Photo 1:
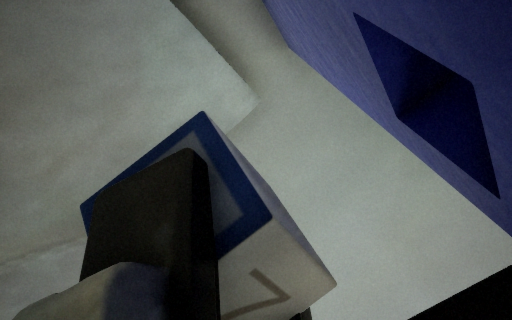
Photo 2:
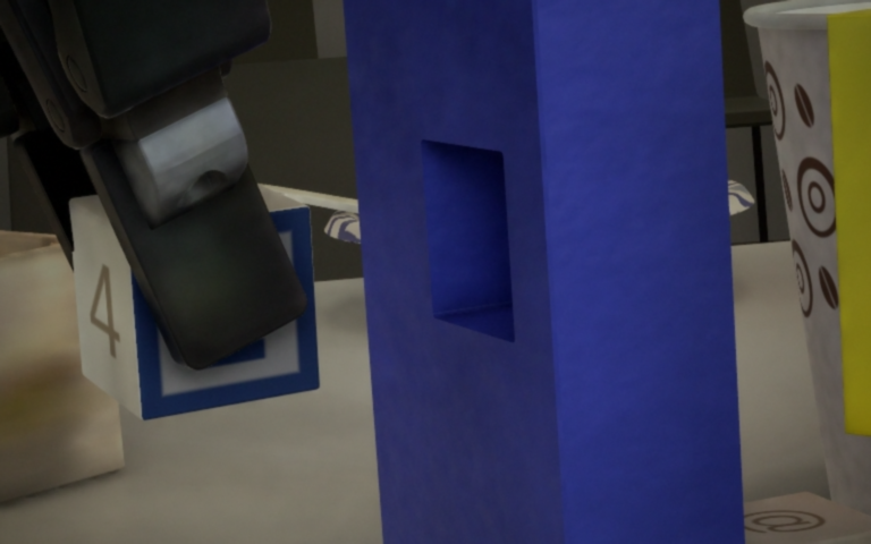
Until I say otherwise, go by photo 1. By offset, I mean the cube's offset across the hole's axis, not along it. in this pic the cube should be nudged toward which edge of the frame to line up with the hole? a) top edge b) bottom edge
b
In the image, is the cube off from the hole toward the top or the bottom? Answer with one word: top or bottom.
top
